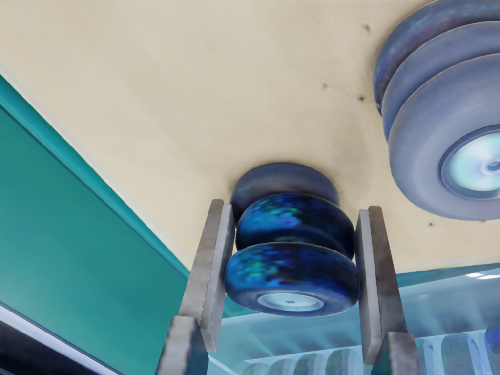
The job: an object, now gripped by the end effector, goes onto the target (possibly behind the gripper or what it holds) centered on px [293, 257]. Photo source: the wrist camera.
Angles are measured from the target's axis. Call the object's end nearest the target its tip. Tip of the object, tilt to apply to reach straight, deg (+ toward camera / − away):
-13.6°
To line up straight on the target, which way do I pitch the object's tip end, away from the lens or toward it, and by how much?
Away from the lens, 13.6°
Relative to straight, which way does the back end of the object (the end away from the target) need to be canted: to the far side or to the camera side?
Camera side
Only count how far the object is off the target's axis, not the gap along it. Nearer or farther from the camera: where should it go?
farther
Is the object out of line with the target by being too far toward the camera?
Yes
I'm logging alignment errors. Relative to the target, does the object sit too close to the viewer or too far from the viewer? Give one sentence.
It sits too close to the viewer.
